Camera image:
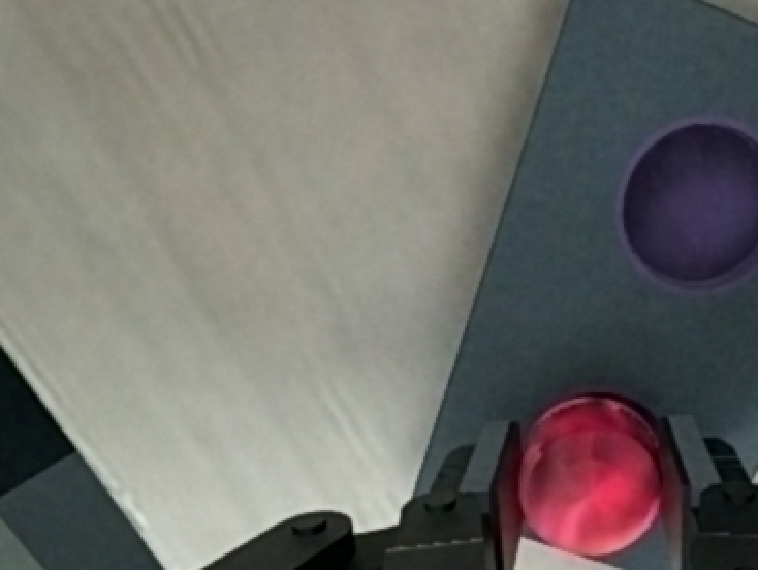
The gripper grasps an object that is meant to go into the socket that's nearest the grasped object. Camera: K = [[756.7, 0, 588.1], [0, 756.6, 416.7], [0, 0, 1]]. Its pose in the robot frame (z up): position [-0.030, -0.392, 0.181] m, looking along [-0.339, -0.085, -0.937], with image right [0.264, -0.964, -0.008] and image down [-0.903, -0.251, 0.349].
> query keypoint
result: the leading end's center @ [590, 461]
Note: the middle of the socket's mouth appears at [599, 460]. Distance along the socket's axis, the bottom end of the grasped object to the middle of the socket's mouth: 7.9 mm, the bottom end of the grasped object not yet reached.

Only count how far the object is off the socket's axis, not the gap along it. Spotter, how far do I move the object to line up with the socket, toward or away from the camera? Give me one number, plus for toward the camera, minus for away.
-3 mm
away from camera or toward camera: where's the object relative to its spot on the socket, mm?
toward camera, 3 mm
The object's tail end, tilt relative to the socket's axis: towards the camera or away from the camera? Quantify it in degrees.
0°
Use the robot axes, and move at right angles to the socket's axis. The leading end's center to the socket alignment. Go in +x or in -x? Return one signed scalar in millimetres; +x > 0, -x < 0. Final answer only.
-2
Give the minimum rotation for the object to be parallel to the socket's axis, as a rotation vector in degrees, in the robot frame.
[0, 0, 0]
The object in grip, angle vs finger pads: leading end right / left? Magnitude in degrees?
Right, 1°
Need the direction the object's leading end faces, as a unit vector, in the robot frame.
[0.00, 0.00, -1.00]
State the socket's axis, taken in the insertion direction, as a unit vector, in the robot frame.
[0.00, 0.00, -1.00]
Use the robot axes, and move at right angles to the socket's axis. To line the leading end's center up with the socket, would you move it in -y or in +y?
-y
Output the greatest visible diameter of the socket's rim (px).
141 px
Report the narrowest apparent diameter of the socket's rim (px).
130 px
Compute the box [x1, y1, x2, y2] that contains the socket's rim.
[529, 392, 670, 523]
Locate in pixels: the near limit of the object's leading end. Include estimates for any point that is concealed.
[590, 396]
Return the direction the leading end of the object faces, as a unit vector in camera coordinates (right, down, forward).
[0.01, -0.35, 0.94]
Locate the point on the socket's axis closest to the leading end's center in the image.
[600, 474]
